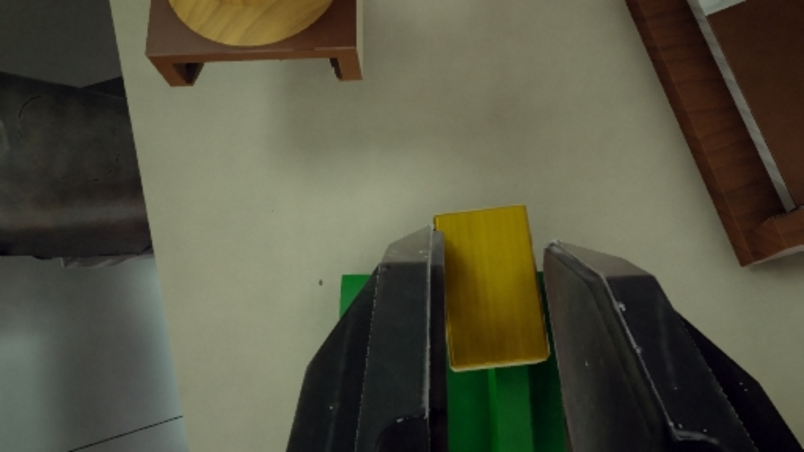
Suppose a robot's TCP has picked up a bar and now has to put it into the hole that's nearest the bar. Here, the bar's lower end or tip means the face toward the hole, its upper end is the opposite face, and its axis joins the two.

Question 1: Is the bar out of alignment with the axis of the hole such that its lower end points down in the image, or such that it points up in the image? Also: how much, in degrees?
1.2 degrees up
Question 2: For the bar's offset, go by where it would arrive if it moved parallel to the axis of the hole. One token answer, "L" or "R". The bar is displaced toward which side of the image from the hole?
R
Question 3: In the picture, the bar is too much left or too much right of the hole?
Too much right
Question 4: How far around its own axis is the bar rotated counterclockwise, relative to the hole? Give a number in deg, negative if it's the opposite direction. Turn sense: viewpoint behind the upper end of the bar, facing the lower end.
5.3
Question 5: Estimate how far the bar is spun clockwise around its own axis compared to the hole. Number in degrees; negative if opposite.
-5.3
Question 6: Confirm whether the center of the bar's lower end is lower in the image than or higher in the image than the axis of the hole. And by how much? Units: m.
0.0164 m higher
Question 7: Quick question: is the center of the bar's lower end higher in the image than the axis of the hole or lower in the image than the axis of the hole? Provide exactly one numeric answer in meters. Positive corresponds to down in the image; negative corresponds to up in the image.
-0.0164
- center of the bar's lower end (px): (484, 296)
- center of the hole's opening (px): (449, 388)
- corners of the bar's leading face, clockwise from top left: (433, 233), (517, 223), (539, 362), (450, 372)
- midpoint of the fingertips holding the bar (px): (487, 257)
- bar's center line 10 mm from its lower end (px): (488, 287)
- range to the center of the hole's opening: 12.5 cm
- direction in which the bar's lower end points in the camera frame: [0.07, 0.25, 0.97]
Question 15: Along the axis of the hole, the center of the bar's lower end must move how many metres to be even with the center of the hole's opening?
Hard to tell when looking along the axis: about 0.0000 to 0.0100 m. A look from the side would settle it.
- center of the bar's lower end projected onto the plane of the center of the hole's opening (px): (481, 302)
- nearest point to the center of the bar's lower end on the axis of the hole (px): (451, 387)
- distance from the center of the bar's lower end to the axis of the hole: 0.0177 m
